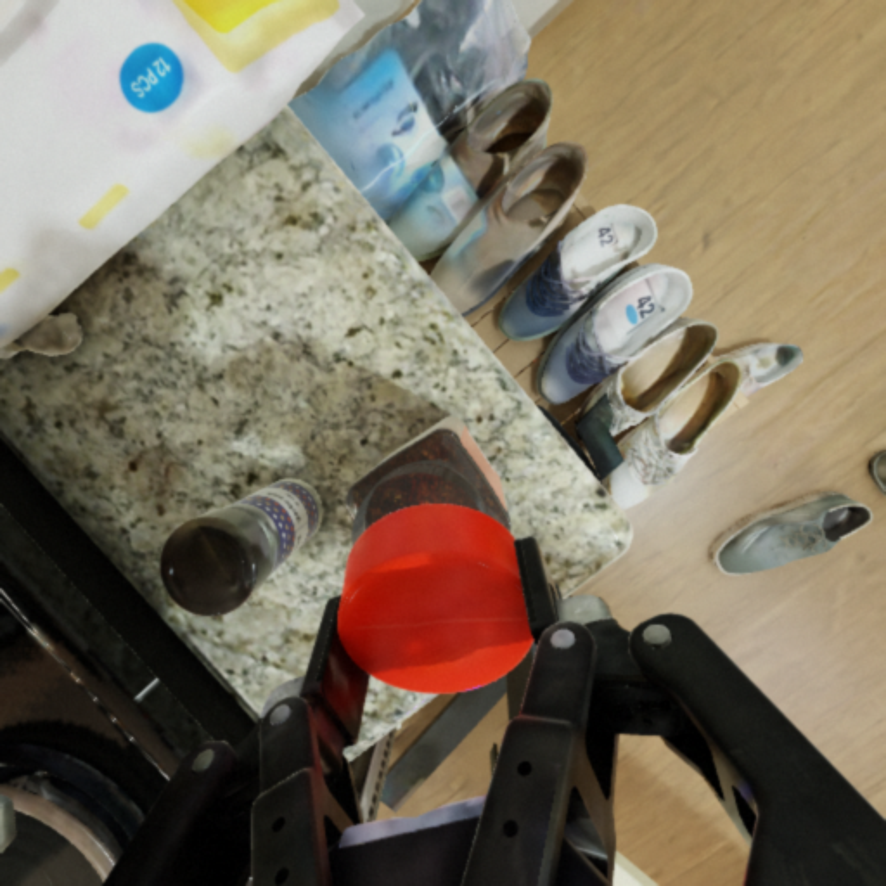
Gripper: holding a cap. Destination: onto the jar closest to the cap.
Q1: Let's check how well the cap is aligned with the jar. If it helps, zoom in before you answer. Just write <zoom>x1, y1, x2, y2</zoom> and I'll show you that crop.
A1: <zoom>310, 380, 620, 690</zoom>
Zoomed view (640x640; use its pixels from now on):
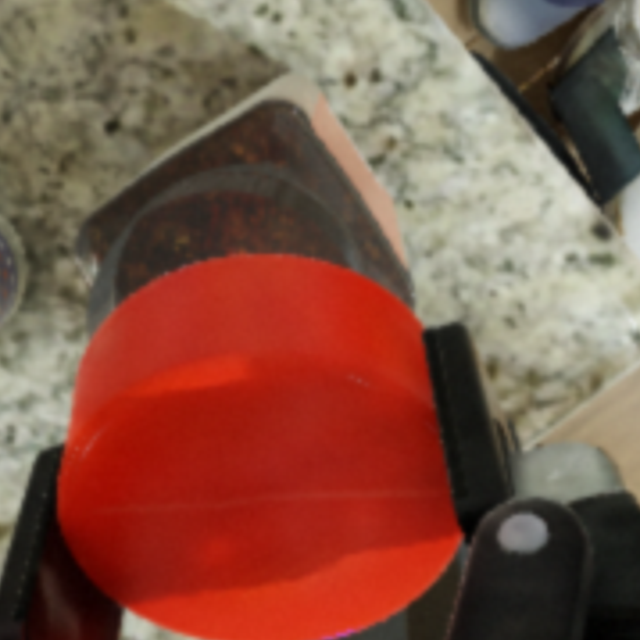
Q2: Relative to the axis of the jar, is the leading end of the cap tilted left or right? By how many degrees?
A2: 10 degrees left
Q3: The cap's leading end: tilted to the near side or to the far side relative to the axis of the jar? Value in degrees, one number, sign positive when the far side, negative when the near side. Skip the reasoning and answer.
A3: -21
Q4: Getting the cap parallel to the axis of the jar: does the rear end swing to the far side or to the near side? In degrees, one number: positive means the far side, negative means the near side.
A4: -21
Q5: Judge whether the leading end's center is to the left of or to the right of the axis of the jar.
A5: right
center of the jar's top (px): (225, 330)
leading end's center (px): (261, 400)
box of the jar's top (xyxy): [85, 190, 367, 465]
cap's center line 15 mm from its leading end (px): (261, 477)
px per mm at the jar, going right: 5.6
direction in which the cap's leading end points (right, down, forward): [-0.02, -0.49, 0.87]
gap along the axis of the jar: 30.0 mm
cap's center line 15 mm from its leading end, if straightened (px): (252, 441)
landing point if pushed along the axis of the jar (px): (274, 339)
